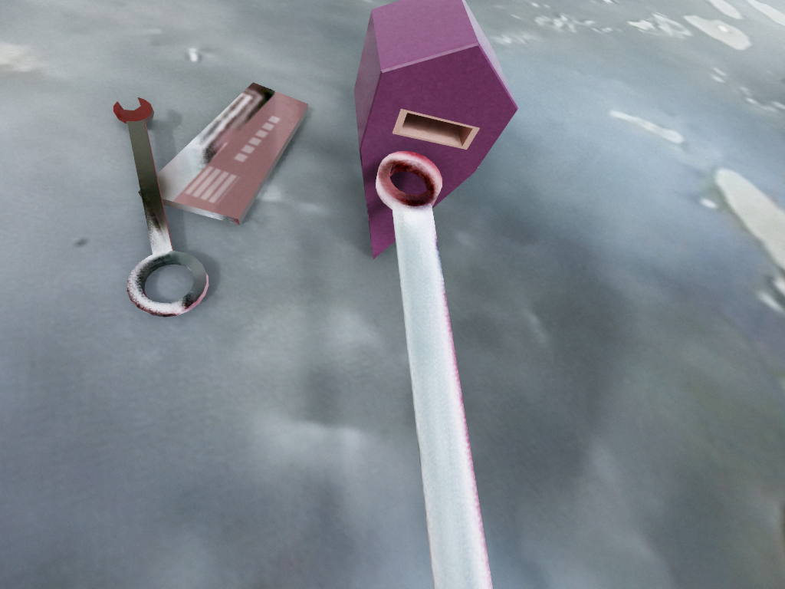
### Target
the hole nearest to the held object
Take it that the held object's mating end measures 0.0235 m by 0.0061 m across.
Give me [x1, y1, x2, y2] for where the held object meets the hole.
[240, 0, 620, 380]
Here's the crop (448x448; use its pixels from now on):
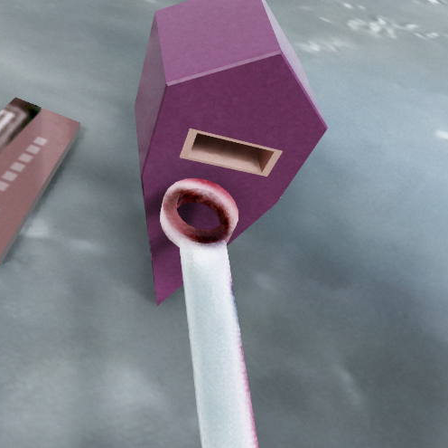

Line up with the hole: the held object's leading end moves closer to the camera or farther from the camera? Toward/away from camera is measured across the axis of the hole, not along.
Closer

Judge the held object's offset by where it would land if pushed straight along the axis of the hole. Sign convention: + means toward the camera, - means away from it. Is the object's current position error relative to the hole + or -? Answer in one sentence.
The error is -.

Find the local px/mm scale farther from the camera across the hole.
2.8

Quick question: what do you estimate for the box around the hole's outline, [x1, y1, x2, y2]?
[188, 132, 274, 173]

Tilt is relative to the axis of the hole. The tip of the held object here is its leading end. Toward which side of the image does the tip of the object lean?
Right

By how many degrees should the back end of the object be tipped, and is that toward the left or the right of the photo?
2°, toward the right.

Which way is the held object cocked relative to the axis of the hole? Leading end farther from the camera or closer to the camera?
Closer

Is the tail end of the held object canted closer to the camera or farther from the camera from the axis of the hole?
Farther

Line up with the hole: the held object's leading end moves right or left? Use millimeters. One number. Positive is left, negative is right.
-13.0

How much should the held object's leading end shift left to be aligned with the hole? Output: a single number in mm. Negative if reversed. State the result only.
-13.0

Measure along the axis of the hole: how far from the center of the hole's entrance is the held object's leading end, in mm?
2.6 mm

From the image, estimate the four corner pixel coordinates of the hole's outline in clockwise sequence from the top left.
[197, 132], [274, 151], [261, 173], [188, 157]

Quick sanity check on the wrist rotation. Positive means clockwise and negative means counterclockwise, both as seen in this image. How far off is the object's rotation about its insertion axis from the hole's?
-8°

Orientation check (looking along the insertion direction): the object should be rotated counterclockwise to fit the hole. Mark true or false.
False

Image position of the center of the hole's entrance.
[231, 154]

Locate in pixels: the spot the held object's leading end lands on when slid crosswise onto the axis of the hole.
[232, 160]

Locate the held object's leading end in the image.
[194, 185]
